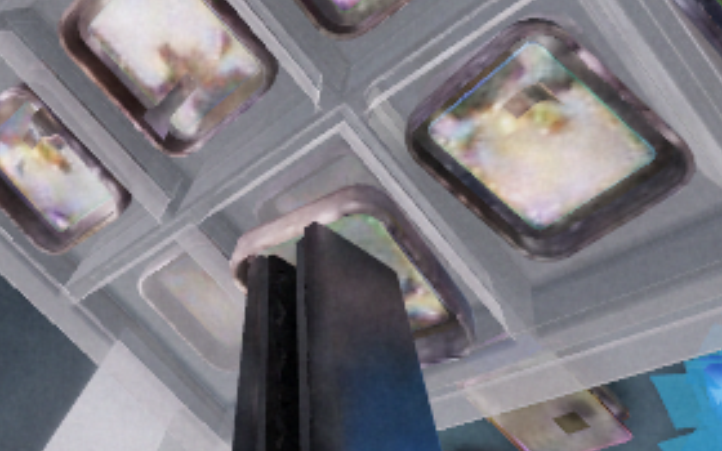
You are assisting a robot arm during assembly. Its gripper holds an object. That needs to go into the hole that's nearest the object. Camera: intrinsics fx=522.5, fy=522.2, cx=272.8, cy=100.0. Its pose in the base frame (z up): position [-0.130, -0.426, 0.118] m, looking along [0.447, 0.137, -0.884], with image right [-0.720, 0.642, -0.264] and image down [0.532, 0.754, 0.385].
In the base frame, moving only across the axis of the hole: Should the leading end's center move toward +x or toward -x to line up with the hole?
+x
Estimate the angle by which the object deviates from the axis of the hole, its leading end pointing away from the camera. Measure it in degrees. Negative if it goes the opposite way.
-5
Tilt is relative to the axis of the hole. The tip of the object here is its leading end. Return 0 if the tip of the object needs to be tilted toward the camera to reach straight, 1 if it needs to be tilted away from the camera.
1
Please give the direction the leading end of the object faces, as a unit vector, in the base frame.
[-0.01, -0.12, -0.99]
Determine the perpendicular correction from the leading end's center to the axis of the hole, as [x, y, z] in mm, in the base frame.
[7.1, 4.0, 0.0]
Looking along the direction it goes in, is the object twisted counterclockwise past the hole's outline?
No.
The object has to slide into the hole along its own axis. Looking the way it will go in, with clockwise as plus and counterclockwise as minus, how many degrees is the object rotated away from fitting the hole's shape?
+7°
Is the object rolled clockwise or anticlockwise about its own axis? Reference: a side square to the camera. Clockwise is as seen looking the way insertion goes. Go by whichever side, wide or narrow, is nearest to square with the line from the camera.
anticlockwise
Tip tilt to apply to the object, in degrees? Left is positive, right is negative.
-5°
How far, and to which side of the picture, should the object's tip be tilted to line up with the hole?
5° to the right
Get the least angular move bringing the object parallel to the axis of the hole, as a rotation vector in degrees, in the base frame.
[7, -1, 0]
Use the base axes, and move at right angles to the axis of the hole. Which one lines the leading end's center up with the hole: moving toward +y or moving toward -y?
+y
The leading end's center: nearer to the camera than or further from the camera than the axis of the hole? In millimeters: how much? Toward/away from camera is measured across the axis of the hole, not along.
7.9 mm nearer
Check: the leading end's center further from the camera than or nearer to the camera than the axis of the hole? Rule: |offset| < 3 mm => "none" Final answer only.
nearer
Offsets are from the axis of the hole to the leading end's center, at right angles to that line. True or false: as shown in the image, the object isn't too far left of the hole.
True
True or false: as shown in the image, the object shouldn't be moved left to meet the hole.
False
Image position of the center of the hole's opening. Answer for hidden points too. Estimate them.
[343, 282]
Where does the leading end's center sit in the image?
[353, 275]
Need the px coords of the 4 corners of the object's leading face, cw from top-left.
[227, 235], [375, 169], [482, 316], [336, 357]
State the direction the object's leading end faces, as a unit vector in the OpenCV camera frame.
[0.19, -0.48, 0.86]
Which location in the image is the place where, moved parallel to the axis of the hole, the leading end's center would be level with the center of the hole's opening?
[356, 259]
